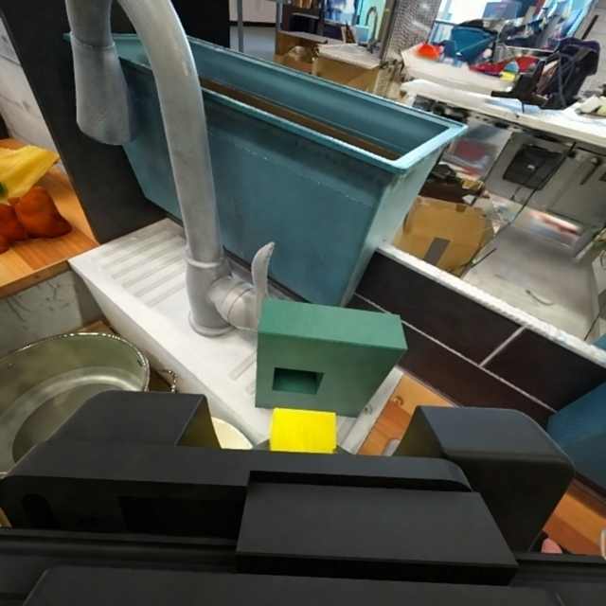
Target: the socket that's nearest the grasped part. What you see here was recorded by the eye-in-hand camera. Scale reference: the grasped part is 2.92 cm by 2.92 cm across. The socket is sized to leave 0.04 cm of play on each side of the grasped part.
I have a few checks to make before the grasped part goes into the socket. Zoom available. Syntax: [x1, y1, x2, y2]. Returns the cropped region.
[230, 290, 410, 470]
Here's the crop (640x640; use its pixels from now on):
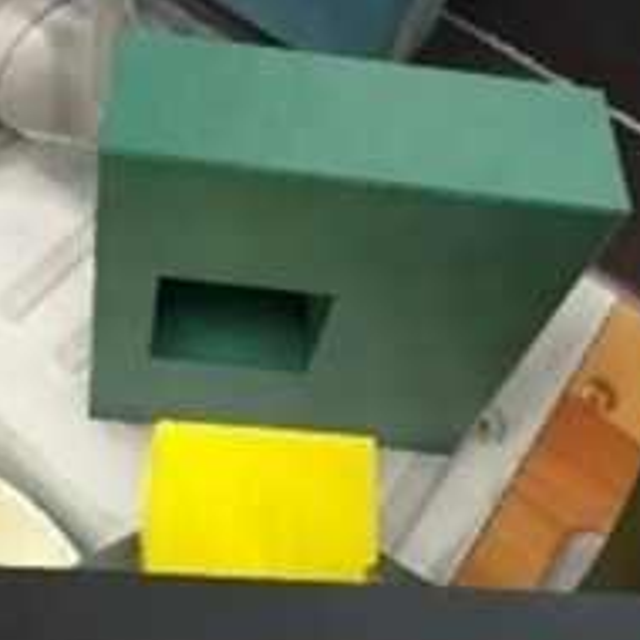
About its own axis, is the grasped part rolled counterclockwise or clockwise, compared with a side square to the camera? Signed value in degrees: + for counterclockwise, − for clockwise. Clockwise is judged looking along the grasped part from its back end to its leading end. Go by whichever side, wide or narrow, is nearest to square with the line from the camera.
-8
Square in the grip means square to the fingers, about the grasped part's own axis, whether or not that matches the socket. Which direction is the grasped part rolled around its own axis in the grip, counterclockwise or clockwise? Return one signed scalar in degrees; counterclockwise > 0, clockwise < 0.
-7
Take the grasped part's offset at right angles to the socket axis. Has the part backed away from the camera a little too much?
No
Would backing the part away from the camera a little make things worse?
No
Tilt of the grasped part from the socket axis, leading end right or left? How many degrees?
1 degree left
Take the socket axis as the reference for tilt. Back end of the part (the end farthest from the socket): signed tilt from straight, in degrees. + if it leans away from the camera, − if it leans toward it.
9°
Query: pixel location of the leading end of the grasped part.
[251, 454]
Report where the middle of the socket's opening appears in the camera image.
[237, 328]
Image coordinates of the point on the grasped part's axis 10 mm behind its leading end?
[248, 530]
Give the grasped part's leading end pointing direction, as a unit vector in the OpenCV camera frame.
[0.04, -0.82, 0.57]
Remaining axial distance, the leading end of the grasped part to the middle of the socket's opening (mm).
29.7 mm
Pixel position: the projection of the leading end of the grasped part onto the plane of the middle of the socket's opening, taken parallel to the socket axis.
[260, 271]
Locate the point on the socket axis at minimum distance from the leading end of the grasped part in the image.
[225, 501]
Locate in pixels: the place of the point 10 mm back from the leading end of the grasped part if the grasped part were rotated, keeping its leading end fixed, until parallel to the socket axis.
[247, 527]
